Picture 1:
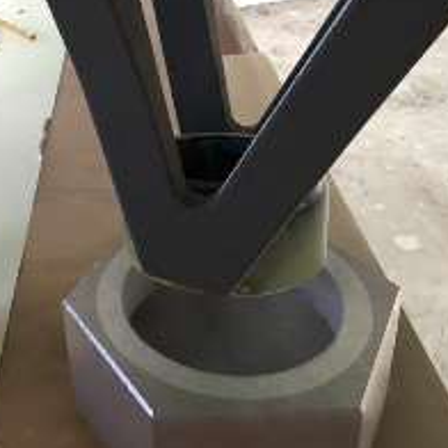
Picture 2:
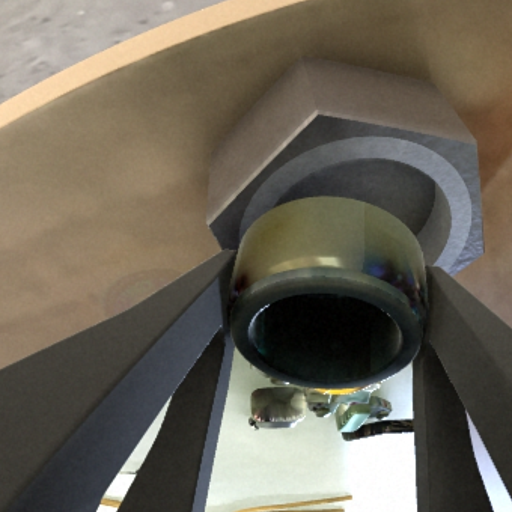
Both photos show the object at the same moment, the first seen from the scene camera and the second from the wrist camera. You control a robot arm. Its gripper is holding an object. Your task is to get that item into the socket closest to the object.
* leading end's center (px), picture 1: (221, 250)
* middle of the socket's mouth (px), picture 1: (228, 293)
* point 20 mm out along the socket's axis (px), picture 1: (230, 196)
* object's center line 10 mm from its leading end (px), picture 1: (222, 199)
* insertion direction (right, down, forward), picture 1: [0.09, 0.89, 0.44]
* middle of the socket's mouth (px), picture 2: (358, 240)
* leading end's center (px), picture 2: (330, 266)
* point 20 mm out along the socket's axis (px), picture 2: (380, 319)
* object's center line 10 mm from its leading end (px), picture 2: (327, 307)
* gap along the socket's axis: 4.3 mm
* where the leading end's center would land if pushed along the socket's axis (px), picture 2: (327, 251)
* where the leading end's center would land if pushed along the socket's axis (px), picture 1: (221, 269)
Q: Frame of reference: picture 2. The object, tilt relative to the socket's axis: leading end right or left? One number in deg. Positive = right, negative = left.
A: +11.2
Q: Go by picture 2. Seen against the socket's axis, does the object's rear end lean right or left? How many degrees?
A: left, 11.2 deg
